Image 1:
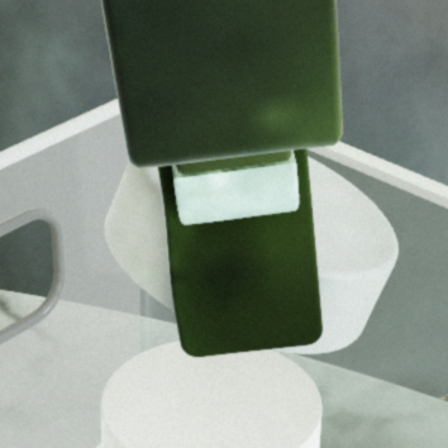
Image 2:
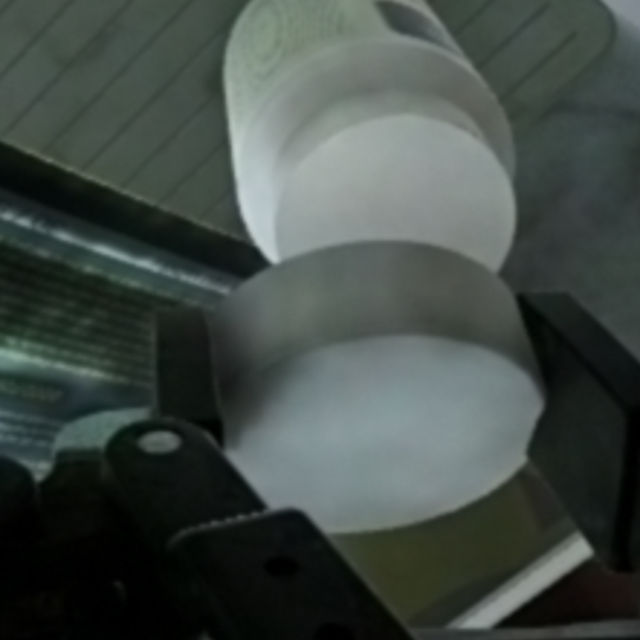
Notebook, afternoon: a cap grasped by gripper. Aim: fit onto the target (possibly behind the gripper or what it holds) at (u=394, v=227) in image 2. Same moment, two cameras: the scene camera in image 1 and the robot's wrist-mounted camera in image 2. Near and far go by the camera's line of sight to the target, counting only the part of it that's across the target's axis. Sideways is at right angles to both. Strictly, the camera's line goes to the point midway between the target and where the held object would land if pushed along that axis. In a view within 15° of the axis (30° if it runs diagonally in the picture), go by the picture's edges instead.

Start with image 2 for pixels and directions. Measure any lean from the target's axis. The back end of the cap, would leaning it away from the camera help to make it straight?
No
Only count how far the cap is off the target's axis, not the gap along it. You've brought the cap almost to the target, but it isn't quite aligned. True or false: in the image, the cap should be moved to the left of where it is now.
False
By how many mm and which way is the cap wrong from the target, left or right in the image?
12 mm left
